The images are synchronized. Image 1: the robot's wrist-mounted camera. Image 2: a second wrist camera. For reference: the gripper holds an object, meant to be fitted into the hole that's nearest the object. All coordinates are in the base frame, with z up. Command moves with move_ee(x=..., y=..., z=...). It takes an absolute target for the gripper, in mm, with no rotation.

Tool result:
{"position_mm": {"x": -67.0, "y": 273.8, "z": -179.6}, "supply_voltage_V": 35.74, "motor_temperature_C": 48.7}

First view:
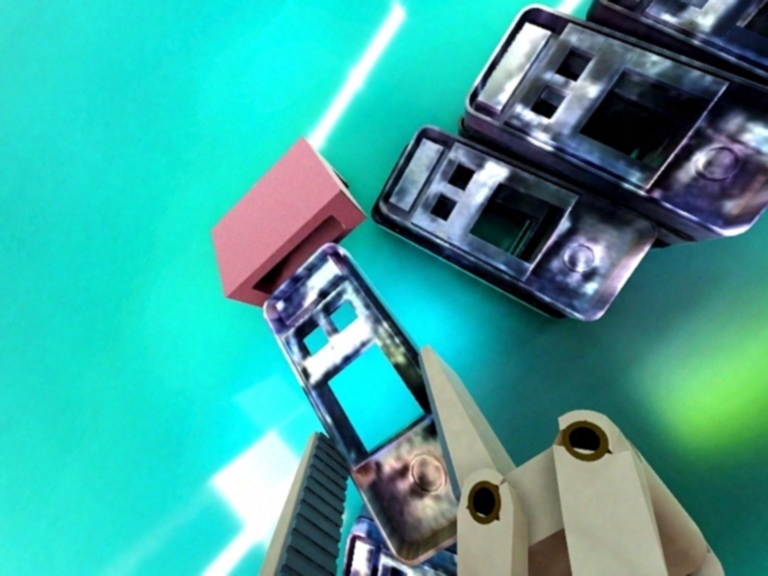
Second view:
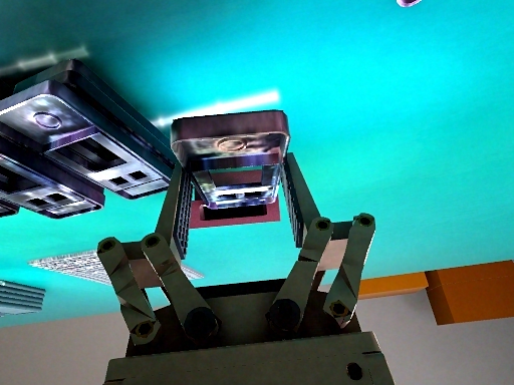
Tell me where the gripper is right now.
{"x": -67.0, "y": 273.8, "z": -179.6}
